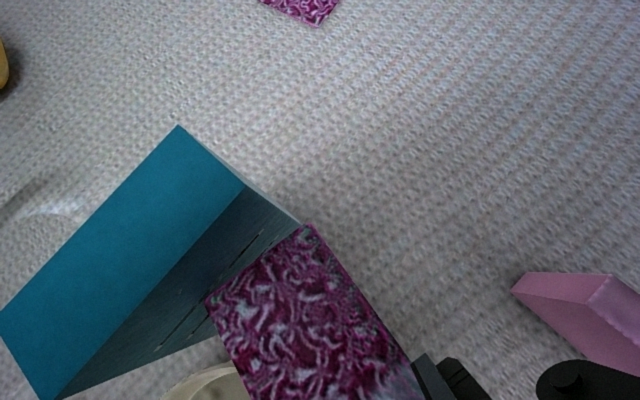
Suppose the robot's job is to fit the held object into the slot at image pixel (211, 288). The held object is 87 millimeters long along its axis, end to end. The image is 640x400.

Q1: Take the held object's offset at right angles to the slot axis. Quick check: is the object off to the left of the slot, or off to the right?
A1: It's off to the right.

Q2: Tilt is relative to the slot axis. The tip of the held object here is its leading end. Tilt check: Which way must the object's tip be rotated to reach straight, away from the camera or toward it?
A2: The tip must be rotated 2° toward the camera.

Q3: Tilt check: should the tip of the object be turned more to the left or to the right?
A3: left

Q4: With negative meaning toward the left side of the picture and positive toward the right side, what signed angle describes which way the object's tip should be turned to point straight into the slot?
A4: -14°

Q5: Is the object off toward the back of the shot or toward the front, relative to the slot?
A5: Toward the front
